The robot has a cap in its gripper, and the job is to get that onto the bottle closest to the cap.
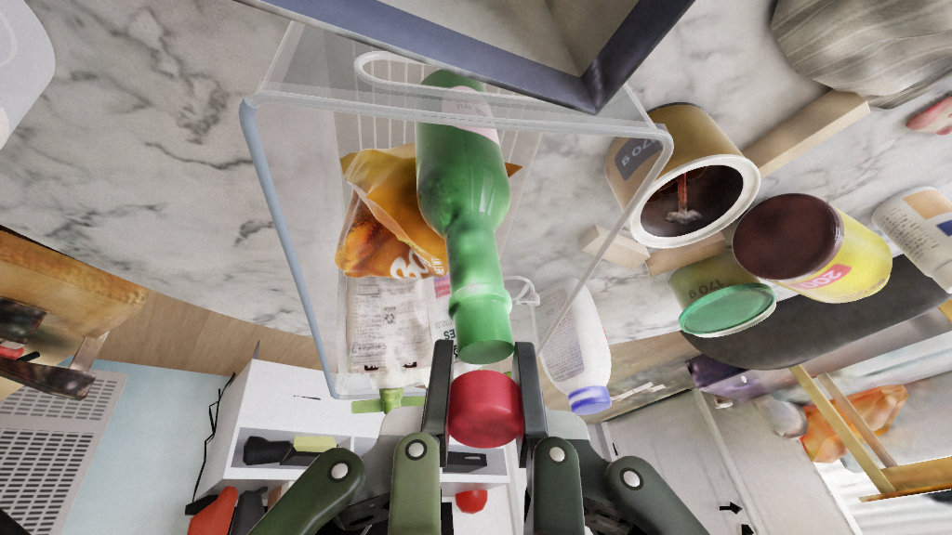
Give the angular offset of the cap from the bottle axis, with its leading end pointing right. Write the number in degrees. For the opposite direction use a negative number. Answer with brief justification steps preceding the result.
Leading end at (483, 392)
10 mm back along its center line: (483, 418)
If it were straight, that would be at (487, 422)
The difference has a component of 3.7 px left
At about 3.07 px/mm, that's 3.7 / 3.07 = 1.2 mm
Its rear end leans asin(1.2 / 10) = 7° that way, so its leading end points right
So: 7
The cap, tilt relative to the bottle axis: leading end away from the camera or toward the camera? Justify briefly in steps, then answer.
If it were straight, the cap would be seen about 71° from end-on
It's seen about 53° from end-on
Its rear end leans 71 - 53 = 18° toward the camera, so its leading end points away from the camera
So: away
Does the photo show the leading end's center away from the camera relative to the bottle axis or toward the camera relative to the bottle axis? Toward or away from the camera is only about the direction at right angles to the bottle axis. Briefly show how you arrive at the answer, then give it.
Leading end at (483, 392), bottle at (486, 353)
Gap along the axis ≈ 15.3 mm
Pushed straight on, it lands at (478, 351)
Its miss has a component of 2.7 px toward the camera
Scale that way ≈ 1.15 px/mm
Offset = 2.7 / 1.15 = 2.3 mm
So: toward
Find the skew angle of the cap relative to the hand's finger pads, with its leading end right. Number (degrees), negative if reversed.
1
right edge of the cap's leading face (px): (518, 391)
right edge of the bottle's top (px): (514, 349)
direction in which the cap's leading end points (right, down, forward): [0.03, -0.58, 0.81]
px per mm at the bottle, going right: 2.7
